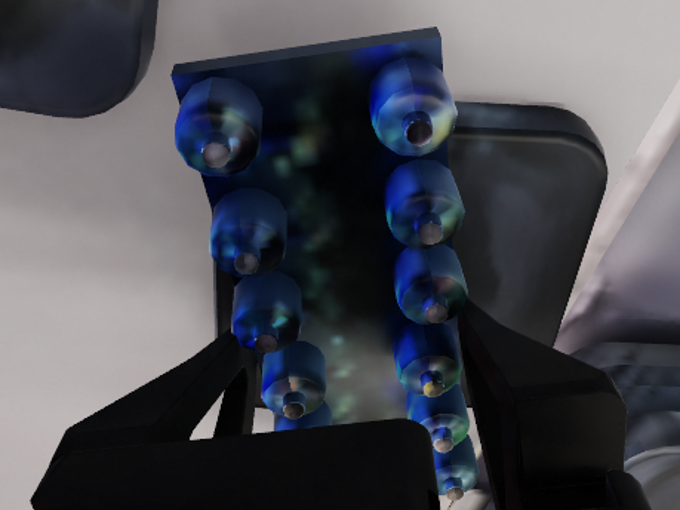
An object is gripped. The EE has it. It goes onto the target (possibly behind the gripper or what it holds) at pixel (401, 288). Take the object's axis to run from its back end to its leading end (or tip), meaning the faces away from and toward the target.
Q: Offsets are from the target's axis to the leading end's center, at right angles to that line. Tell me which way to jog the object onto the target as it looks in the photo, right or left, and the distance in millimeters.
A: Right, 16 millimeters
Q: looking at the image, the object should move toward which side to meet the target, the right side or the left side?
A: the right side
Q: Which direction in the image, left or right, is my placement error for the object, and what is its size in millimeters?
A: Left, 16 mm
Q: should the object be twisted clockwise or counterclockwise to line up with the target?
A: clockwise
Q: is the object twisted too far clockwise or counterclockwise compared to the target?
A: counterclockwise
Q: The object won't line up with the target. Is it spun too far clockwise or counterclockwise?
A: It's spun 12.3° too far counterclockwise.
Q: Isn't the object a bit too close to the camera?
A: Yes
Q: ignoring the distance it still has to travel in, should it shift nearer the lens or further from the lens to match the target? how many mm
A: further from the lens, 5 mm
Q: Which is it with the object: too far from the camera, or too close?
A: Too close to the camera, 5 mm.
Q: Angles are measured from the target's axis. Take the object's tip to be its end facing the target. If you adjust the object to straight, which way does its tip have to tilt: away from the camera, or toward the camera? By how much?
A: Away from the camera, 2.2 degrees
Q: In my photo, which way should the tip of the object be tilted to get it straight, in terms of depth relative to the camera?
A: Away from the camera
